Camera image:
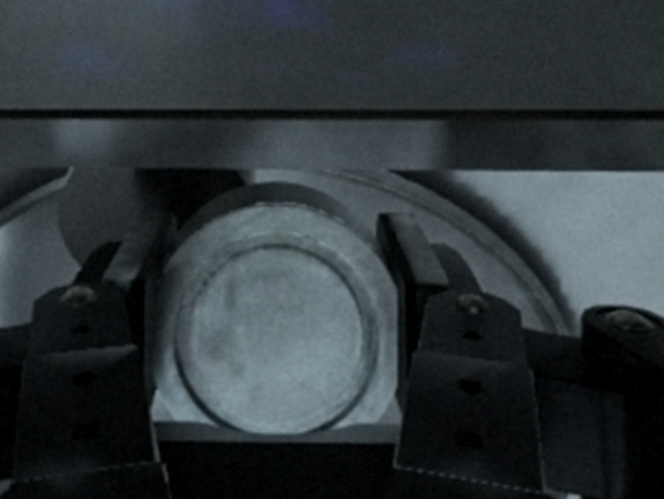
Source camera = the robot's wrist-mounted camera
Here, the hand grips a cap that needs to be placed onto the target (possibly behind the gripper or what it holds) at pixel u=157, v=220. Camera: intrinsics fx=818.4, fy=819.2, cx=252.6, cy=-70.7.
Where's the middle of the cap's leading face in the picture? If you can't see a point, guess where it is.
(275, 301)

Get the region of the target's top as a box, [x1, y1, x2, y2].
[56, 135, 257, 299]

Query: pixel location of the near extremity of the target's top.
(161, 134)

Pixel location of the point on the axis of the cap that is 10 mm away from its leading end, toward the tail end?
(275, 328)

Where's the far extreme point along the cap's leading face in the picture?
(264, 422)

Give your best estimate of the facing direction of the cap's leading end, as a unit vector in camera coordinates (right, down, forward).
[0.01, 0.04, 1.00]

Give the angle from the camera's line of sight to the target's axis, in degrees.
39.8

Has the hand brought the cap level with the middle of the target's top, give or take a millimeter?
No

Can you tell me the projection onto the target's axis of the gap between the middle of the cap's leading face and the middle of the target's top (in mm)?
26

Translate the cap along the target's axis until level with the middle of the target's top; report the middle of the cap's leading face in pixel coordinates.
(272, 203)

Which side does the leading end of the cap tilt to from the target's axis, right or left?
Right

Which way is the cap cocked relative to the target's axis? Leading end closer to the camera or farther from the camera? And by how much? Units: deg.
21.9 degrees farther

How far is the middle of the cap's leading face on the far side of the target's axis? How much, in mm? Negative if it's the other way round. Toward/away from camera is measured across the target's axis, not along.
-6

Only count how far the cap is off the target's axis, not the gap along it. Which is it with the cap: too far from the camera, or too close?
Too close to the camera, 6 mm.
